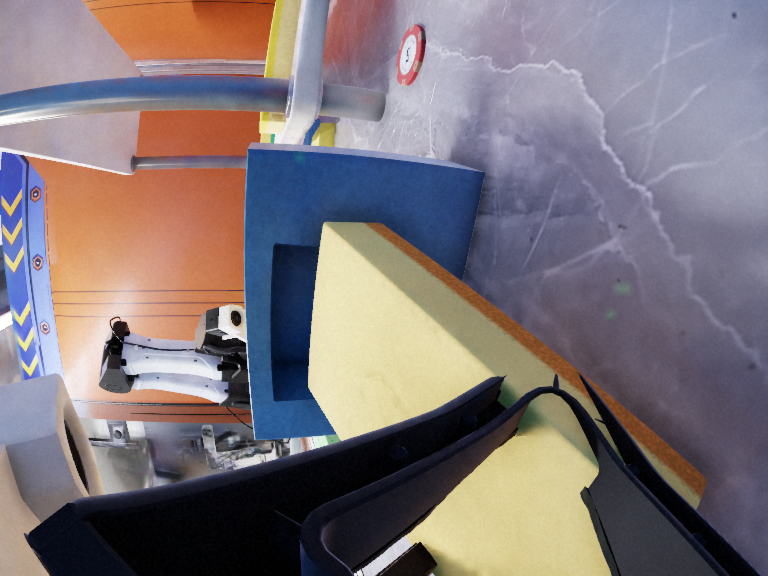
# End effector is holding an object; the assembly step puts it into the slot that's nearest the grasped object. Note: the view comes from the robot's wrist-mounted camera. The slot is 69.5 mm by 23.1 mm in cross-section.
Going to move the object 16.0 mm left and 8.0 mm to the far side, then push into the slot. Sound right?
Not yet. Tilt the object's tail end 12 degrees left and 9 degrees to the near side, pivoting on its leading end. Then make that move, and guide it straight in.
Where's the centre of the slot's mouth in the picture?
[300, 331]
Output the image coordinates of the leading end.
[339, 310]
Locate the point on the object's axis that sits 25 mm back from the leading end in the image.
[374, 352]
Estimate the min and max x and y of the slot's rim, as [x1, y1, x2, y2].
[271, 244, 338, 401]
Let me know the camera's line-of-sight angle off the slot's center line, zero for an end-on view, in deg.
32
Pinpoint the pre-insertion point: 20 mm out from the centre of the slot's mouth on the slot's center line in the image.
[307, 362]
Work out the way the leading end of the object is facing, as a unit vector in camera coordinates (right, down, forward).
[-0.51, -0.48, 0.71]
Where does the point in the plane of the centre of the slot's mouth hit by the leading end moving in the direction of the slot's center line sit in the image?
[336, 301]
